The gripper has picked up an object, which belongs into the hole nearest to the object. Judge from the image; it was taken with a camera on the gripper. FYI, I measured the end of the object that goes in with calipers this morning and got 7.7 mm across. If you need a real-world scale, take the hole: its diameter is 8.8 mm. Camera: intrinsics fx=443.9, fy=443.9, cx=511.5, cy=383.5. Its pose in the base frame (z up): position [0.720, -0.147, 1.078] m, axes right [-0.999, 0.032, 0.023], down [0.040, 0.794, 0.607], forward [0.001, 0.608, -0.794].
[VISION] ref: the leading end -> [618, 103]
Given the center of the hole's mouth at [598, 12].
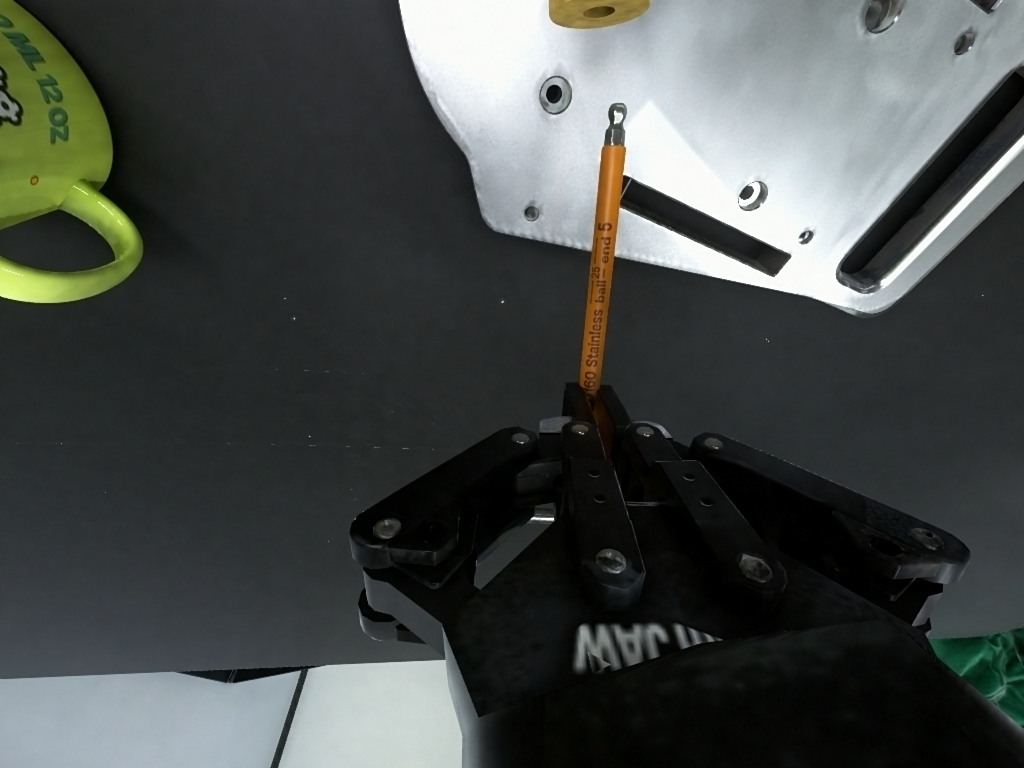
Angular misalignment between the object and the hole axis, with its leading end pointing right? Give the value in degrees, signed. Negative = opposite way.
4
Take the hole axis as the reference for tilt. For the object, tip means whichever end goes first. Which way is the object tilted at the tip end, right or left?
Right
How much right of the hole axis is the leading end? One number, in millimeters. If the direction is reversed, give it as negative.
6
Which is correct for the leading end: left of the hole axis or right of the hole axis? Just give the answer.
right
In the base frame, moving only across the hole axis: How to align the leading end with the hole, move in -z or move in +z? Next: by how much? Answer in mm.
+z, 5 mm
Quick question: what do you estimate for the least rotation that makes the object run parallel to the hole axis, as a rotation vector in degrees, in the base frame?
[-2, -1, 5]
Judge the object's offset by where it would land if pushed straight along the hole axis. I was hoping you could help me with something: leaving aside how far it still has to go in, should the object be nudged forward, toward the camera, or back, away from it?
forward
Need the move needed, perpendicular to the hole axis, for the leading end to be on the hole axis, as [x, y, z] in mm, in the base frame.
[7.6, -1.1, 5.0]
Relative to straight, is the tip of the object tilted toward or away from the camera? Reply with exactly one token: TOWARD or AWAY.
AWAY
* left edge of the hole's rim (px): [583, 14]
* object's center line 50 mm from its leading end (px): [601, 269]
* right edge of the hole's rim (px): [615, 10]
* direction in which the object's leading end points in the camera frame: [0.03, -0.93, -0.37]
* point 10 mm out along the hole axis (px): [598, 55]
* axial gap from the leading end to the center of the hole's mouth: 21 mm
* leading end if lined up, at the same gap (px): [597, 102]
